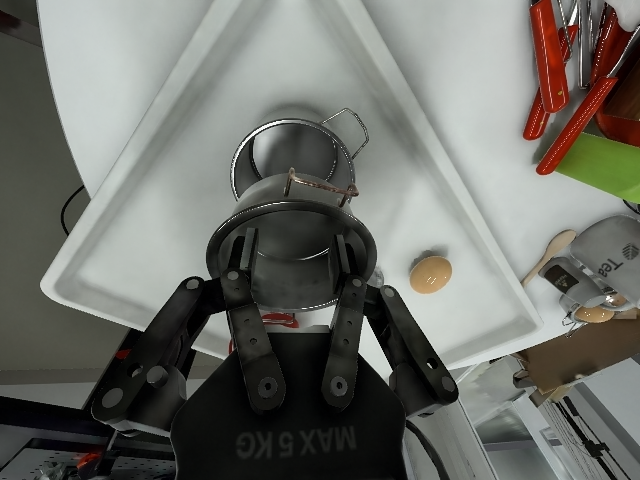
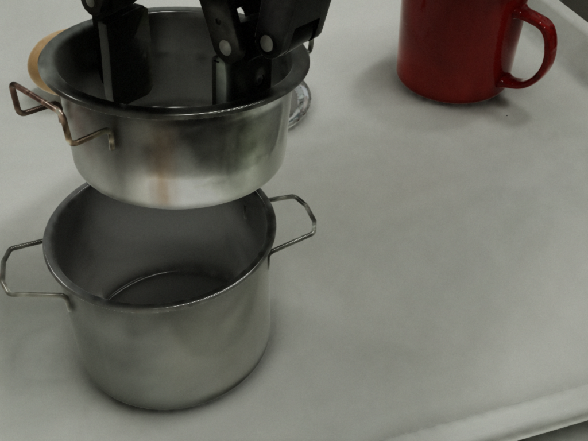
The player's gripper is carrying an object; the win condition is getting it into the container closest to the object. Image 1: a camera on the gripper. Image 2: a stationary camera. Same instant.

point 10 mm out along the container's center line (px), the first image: (294, 192)
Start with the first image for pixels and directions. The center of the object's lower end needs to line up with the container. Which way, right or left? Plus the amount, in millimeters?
right, 0.4 mm
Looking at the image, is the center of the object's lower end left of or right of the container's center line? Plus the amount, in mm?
left, 0.4 mm
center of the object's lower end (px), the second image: (181, 155)
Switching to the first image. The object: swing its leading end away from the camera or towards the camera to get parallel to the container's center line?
away
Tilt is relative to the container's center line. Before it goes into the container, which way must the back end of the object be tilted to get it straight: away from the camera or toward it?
The back end must be tilted 6° toward the camera.
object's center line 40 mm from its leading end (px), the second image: (177, 65)
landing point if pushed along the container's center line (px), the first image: (294, 206)
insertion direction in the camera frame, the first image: [-0.08, -0.61, 0.79]
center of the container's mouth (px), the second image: (160, 225)
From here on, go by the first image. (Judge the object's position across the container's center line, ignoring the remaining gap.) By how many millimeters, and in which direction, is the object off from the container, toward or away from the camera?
18.2 mm away from the camera
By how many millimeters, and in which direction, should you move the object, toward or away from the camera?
18.2 mm toward the camera
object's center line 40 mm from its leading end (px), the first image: (294, 264)
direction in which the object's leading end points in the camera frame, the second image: [-0.04, 0.82, 0.57]
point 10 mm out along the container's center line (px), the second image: (158, 206)
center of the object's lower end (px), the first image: (294, 223)
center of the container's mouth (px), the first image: (294, 186)
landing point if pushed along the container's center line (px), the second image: (186, 201)
